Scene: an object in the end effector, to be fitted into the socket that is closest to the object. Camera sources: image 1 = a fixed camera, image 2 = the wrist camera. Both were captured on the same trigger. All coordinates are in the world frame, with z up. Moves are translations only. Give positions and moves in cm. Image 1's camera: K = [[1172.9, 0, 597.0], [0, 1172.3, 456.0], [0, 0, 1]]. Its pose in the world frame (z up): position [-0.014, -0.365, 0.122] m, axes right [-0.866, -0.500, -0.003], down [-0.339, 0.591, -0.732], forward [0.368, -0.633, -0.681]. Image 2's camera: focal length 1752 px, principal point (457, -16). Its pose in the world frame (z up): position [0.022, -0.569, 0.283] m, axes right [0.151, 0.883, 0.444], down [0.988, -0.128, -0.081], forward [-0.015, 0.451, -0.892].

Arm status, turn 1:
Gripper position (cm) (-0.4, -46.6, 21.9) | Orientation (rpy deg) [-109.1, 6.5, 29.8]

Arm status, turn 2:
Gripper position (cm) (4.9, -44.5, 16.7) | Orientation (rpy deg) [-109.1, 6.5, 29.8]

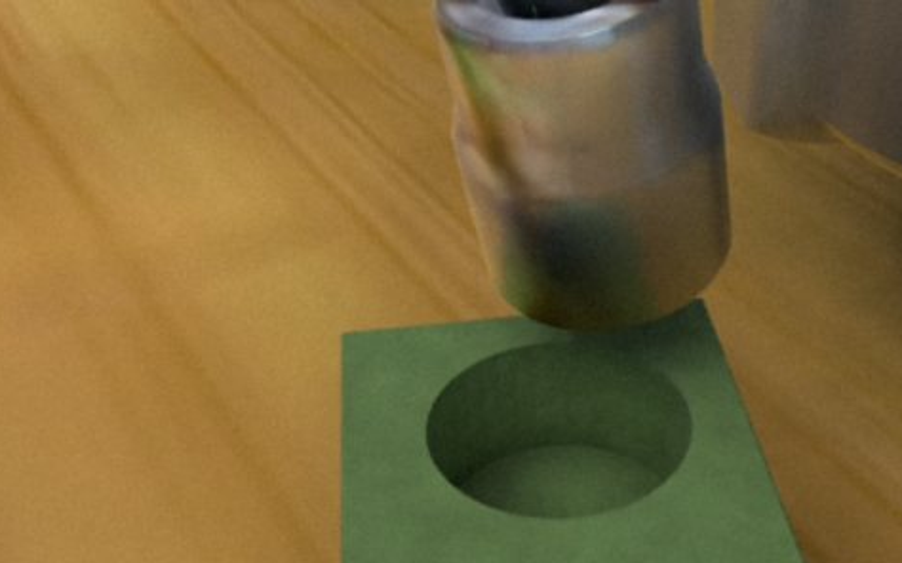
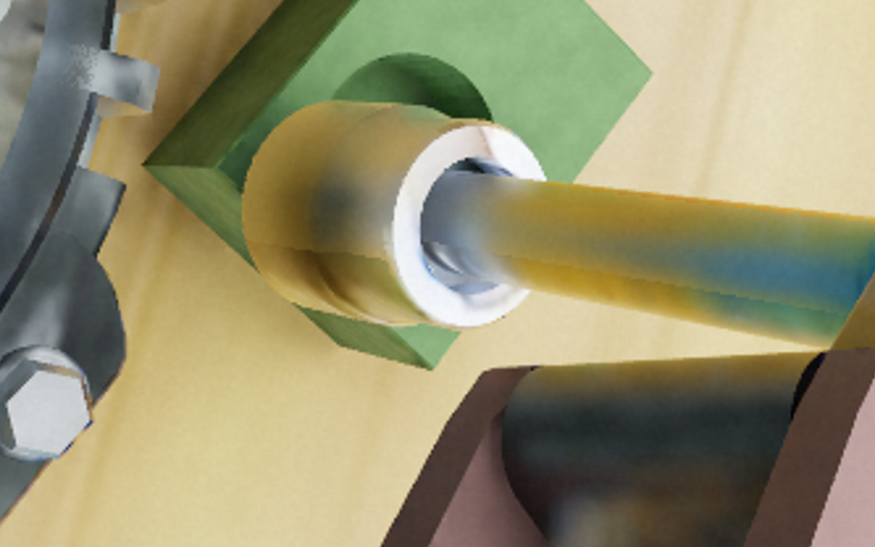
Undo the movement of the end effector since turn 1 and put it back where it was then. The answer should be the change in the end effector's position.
(-5.3, -2.1, 5.2)
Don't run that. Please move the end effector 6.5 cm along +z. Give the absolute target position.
(4.9, -44.5, 23.2)
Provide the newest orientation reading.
[-109.1, 6.5, 29.8]
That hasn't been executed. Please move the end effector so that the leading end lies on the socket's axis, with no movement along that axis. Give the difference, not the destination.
(-0.4, 1.9, 0.0)
